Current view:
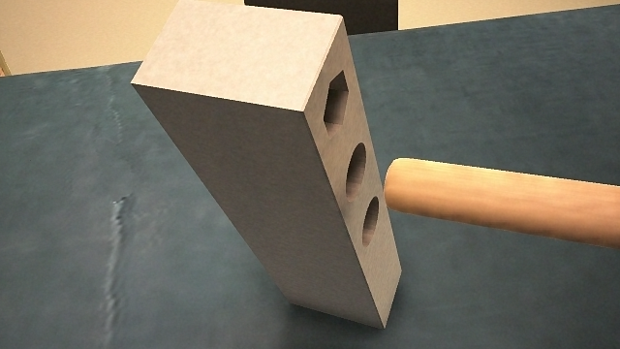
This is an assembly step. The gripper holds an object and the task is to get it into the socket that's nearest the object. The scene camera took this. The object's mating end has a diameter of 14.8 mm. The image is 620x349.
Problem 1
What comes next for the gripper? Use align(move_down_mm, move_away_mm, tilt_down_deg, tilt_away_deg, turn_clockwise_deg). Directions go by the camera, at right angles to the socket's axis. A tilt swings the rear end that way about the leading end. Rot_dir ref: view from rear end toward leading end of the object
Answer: align(-1.2, 3.4, 3, 3, 0)
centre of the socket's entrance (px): (356, 172)
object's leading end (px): (390, 183)
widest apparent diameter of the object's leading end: 51 px
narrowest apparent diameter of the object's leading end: 14 px
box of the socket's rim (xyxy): [345, 142, 366, 201]
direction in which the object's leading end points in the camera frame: [-0.91, -0.14, 0.39]
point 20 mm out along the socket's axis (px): (425, 185)
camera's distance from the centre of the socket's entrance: 17.3 cm
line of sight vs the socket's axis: 74°

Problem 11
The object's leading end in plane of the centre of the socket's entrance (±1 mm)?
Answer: no
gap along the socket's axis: 10.9 mm
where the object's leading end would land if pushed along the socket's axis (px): (352, 175)
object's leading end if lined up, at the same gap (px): (393, 179)
